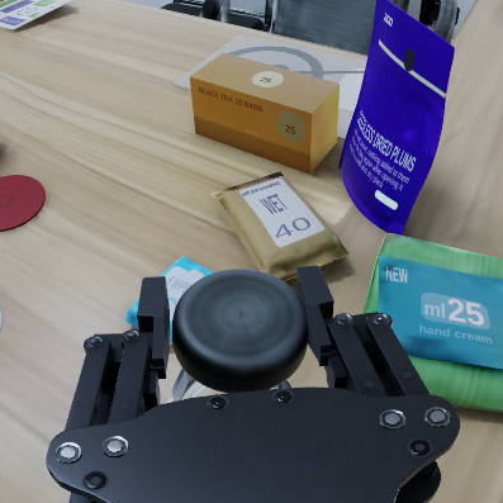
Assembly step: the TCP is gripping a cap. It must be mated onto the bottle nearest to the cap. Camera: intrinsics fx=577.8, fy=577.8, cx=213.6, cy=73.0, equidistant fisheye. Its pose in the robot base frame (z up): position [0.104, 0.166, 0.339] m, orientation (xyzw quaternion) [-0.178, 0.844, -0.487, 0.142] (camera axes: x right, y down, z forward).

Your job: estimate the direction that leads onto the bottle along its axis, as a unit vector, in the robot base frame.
[0.00, 0.00, -1.00]
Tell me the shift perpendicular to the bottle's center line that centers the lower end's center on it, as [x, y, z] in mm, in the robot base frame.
[-0.3, 11.6, 0.0]
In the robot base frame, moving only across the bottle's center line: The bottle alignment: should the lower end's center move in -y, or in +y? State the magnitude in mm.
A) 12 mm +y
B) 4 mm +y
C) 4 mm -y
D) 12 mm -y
A
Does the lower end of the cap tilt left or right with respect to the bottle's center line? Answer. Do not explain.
left
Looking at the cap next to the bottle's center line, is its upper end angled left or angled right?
right
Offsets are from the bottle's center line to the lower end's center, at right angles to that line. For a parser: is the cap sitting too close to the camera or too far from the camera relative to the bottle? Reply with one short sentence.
It is too far from the camera.
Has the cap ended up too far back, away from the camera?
Yes
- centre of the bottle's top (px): [227, 392]
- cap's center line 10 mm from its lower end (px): [241, 319]
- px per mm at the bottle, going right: 3.2
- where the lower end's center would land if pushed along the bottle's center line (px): [241, 364]
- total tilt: 4 deg
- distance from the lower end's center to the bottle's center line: 12 mm
